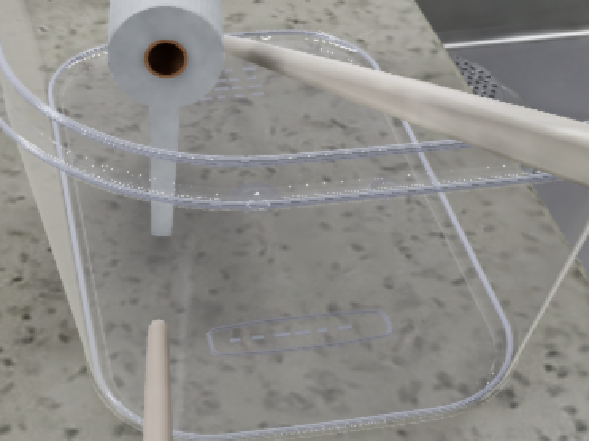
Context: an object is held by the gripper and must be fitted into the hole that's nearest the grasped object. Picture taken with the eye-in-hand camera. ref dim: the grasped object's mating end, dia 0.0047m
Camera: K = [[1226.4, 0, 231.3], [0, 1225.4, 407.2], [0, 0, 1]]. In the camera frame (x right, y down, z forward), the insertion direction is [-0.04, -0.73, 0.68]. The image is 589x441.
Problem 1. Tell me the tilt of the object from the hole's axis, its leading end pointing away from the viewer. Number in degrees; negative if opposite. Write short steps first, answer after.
If it were straight, the object would be seen about 43° from end-on
It's seen about 42° from end-on
Its back end leans 43 - 42 = 1° toward the viewer, so its leading end points away from the viewer
So: +1
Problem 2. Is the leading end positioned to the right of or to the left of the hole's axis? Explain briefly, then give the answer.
Leading end at (158, 323), hole at (166, 59)
Gap along the axis ≈ 84.8 mm
Pushed straight in, it lands at (158, 49)
Its miss has a component of 7.7 px to the left
Scale that way ≈ 4.71 px/mm
Offset = 7.7 / 4.71 = 1.6 mm
So: Left
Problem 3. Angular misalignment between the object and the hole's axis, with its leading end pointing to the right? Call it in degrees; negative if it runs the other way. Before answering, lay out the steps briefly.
Leading end at (158, 323)
20 mm back along its center line: (158, 411)
If it were straight, that would be at (158, 412)
The difference has a component of 0.3 px to the left
At about 6.51 px/mm, that's 0.3 / 6.51 = 0.0 mm
Its back end leans asin(0.0 / 20) = 0° that way
So: 0
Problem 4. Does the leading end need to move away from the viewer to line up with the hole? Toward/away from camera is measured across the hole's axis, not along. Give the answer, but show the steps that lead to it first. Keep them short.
Leading end at (158, 323), hole at (166, 59)
Gap along the axis ≈ 84.8 mm
Pushed straight in, it lands at (158, 49)
Its miss has a component of 9.4 px toward the viewer
Scale that way ≈ 4.19 px/mm
Offset = 9.4 / 4.19 = 2.2 mm
So: Yes
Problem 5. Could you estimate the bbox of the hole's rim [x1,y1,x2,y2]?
[147, 42, 184, 74]
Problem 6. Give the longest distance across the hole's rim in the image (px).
37 px
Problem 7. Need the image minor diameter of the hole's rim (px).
32 px
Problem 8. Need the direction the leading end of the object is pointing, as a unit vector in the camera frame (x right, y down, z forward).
[-0.04, -0.72, 0.69]
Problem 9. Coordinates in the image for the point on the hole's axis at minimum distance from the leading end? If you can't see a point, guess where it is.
(168, 333)
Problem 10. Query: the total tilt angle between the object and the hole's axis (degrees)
1 deg
